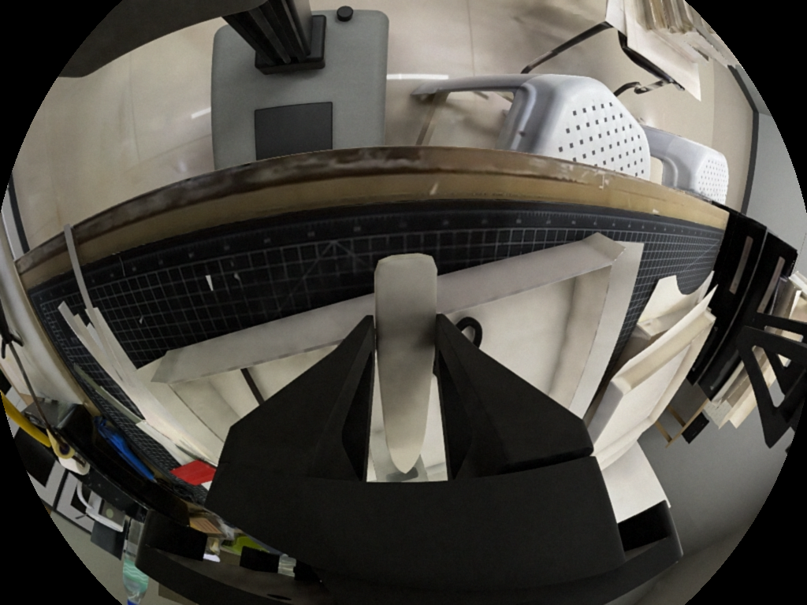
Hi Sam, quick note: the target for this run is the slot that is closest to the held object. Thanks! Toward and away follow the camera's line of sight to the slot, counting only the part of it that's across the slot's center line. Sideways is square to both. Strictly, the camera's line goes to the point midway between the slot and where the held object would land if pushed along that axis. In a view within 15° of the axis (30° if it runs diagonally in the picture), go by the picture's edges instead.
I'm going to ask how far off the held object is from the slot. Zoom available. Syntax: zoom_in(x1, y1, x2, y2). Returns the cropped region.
zoom_in(350, 410, 450, 510)
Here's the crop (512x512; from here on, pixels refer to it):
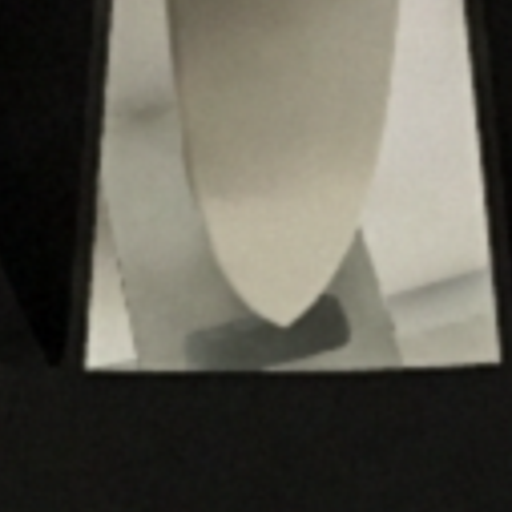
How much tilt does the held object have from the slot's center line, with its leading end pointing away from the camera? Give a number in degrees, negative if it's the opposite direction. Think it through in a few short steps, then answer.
Leading end at (282, 317)
50 mm back along its center line: (284, 183)
If it were straight, that would be at (216, 180)
The difference has a component of 27.5 px nearer to the camera
At about 6.55 px/mm, that's 27.5 / 6.55 = 4.2 mm
Its tail end leans asin(4.2 / 50) = 5° that way, so its leading end points further from the camera
Final answer: 5
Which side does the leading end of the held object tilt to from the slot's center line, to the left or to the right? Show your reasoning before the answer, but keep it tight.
Leading end at (282, 317)
50 mm back along its center line: (284, 183)
If it were straight, that would be at (216, 180)
The difference has a component of 59.6 px to the right
At about 7.68 px/mm, that's 59.6 / 7.68 = 7.8 mm
Its tail end leans asin(7.8 / 50) = 9° that way, so its leading end points to the left
Final answer: left
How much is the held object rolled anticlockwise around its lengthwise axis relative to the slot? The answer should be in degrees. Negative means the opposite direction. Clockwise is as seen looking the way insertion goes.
-3
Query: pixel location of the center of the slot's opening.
(266, 340)
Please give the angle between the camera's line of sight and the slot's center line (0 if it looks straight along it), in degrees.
23 degrees
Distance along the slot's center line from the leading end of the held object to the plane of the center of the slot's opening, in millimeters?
7.8 mm
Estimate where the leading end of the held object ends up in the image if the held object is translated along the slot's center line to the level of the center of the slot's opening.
(290, 334)
